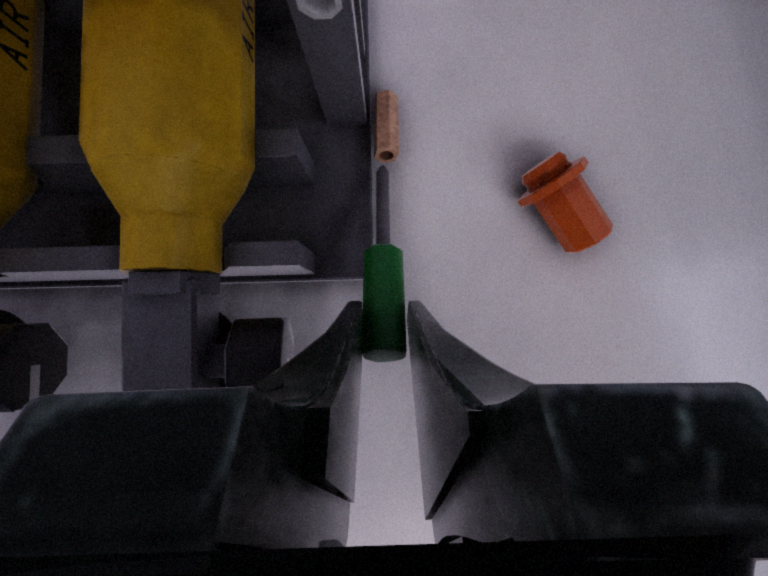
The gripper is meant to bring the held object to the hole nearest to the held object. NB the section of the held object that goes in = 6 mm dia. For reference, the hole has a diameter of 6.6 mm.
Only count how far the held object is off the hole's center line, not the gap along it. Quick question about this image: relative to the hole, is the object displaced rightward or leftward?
It's displaced leftward.

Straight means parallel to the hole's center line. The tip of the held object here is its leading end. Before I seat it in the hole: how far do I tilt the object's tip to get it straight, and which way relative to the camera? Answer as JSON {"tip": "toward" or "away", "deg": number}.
{"tip": "toward", "deg": 11}

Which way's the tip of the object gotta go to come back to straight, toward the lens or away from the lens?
Toward

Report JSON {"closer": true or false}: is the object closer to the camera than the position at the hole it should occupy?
{"closer": false}

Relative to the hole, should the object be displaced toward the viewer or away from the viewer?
Toward the viewer

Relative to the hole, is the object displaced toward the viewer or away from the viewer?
Away from the viewer
